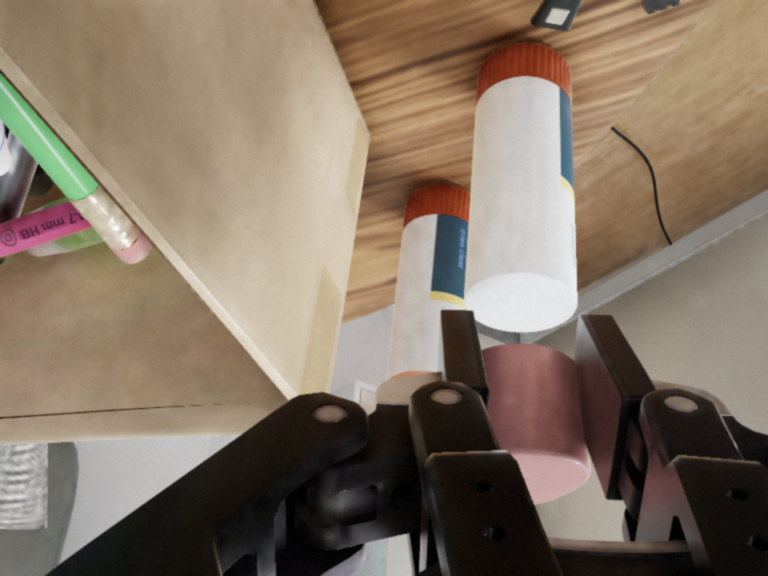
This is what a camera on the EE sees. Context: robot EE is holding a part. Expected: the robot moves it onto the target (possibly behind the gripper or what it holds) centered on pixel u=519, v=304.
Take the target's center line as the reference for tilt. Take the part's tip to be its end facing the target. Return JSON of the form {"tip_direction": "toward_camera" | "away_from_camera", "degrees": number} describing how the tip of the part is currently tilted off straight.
{"tip_direction": "away_from_camera", "degrees": 4}
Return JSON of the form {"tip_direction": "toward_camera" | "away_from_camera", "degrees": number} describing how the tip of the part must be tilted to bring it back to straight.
{"tip_direction": "toward_camera", "degrees": 4}
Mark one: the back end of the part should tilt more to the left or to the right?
left
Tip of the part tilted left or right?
Left
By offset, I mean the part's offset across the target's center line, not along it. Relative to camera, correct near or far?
Far
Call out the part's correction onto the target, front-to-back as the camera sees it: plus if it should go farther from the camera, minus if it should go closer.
+2.8 mm
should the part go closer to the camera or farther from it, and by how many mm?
farther from the camera, 2.8 mm
